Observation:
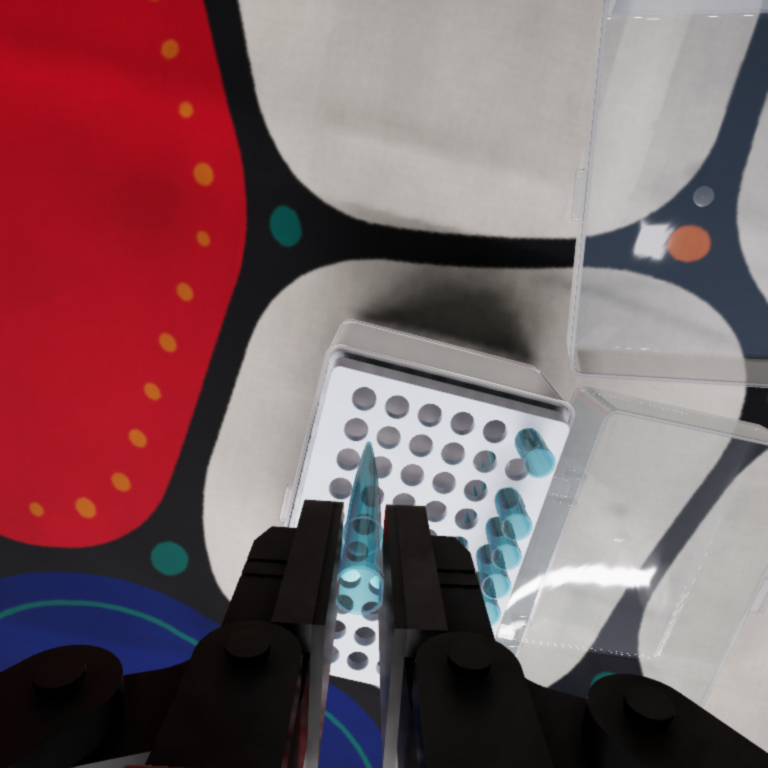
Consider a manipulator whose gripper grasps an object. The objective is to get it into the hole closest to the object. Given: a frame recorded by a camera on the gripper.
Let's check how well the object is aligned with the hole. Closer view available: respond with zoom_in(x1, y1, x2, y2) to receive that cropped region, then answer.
zoom_in(330, 360, 470, 500)
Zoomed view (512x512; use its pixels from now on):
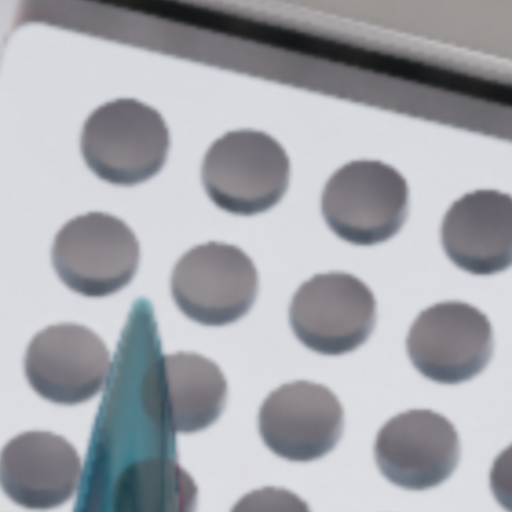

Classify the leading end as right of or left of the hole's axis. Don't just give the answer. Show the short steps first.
Leading end at (142, 306), hole at (125, 141)
Gap along the axis ≈ 33.0 mm
Pushed straight in, it lands at (157, 161)
Its miss has a component of 34.1 px right
Scale that way ≈ 11.78 px/mm
Offset = 34.1 / 11.78 = 2.9 mm
Answer: right

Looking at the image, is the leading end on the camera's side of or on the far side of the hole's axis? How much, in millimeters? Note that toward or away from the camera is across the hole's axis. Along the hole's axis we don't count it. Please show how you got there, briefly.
Leading end at (142, 306), hole at (125, 141)
Gap along the axis ≈ 33.0 mm
Pushed straight in, it lands at (157, 161)
Its miss has a component of 15.5 px away from the camera
Scale that way ≈ 11.18 px/mm
Offset = 15.5 / 11.18 = 1.4 mm
Answer: 1.4 mm to the far side

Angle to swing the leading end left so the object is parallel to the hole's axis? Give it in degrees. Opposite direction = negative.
-1

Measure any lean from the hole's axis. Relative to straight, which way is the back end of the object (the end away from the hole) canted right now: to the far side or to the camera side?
Camera side
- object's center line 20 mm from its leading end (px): (135, 410)
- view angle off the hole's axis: 18°
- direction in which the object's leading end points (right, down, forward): [0.00, -0.25, 0.97]
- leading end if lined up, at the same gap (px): (104, 283)
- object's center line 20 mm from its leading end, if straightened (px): (129, 422)
